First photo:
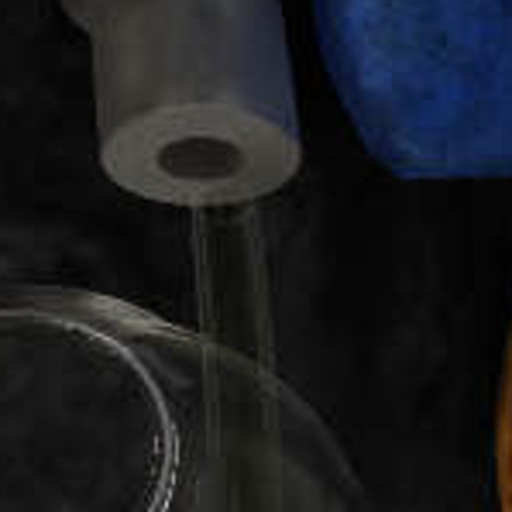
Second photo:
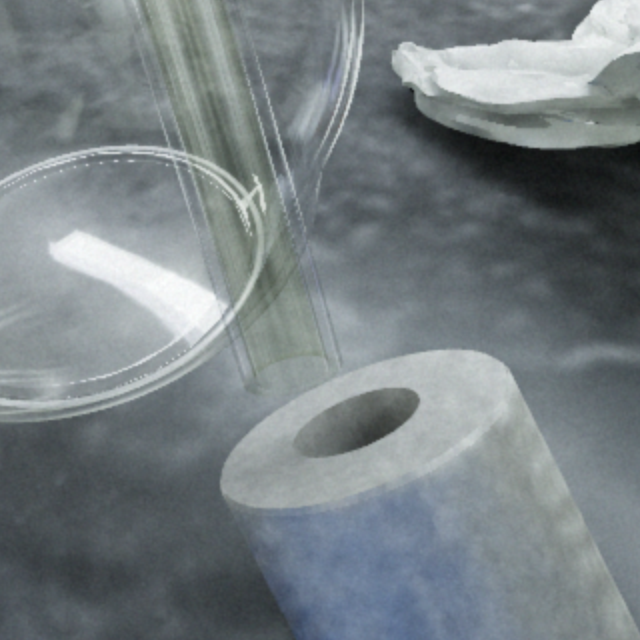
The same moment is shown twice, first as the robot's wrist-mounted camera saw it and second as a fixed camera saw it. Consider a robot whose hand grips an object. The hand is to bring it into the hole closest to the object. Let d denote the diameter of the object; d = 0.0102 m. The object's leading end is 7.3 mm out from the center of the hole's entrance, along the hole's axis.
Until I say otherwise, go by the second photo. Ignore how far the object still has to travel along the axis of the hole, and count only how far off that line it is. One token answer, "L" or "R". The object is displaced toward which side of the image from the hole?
L
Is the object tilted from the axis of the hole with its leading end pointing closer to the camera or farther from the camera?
farther
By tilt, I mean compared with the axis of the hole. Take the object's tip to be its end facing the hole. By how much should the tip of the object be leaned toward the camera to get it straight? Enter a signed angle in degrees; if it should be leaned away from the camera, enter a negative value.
8°
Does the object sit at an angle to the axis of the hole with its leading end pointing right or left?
left
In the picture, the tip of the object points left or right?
left
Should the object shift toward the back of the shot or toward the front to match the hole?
Toward the back
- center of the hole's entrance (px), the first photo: [201, 159]
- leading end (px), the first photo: [223, 202]
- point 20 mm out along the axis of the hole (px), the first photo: [210, 264]
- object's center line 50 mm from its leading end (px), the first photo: [244, 460]
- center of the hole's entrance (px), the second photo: [354, 420]
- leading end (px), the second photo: [292, 374]
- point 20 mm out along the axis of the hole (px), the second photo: [266, 245]
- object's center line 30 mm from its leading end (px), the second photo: [206, 85]
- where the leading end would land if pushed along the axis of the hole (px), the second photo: [324, 438]
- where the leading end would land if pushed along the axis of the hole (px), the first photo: [220, 166]
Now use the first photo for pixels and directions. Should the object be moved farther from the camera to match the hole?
No
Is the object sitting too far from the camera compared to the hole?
Yes
